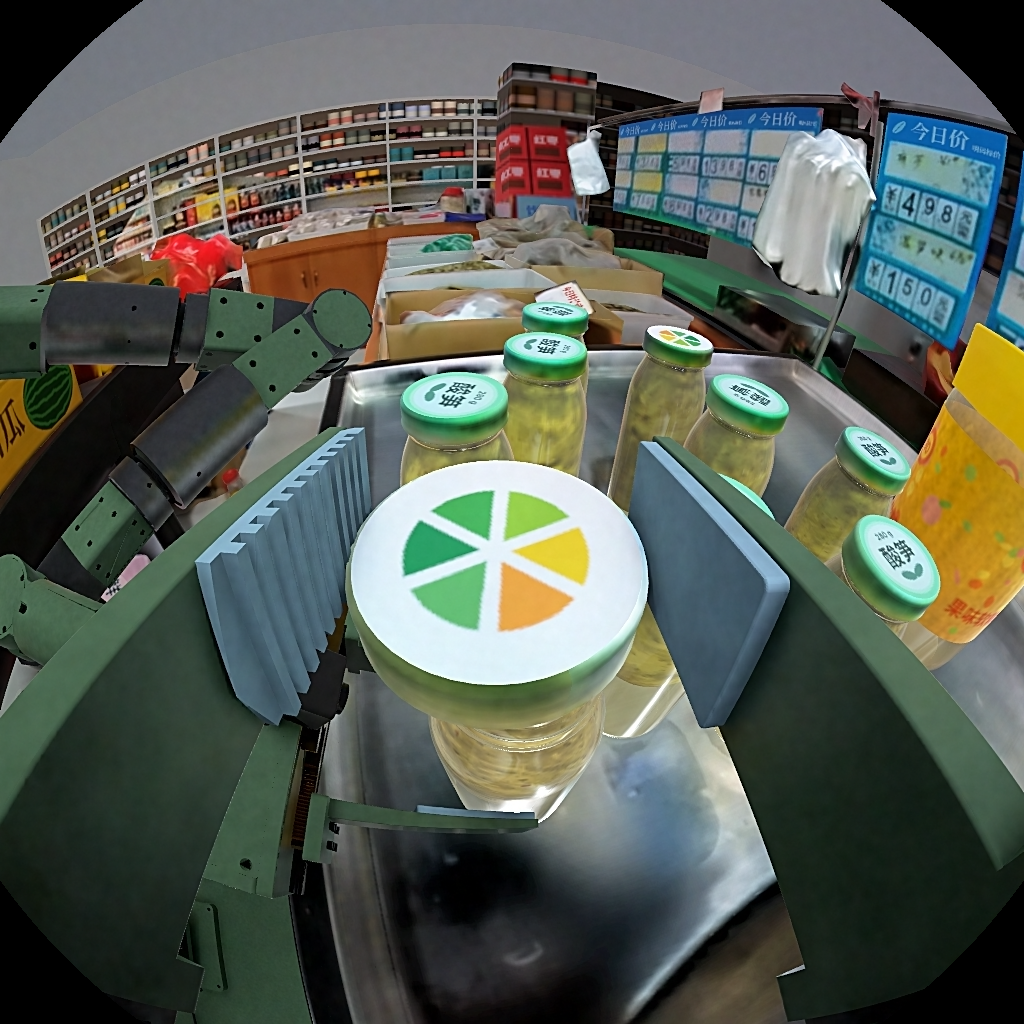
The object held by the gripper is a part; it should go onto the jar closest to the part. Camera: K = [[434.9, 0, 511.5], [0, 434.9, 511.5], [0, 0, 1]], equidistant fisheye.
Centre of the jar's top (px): [522, 648]
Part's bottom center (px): [497, 595]
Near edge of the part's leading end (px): [487, 731]
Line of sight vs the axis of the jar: 29°
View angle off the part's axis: 36°
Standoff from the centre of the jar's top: 34.1 mm
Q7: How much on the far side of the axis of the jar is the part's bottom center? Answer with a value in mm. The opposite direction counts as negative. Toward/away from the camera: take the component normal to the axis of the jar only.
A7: -8.1
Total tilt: 1°
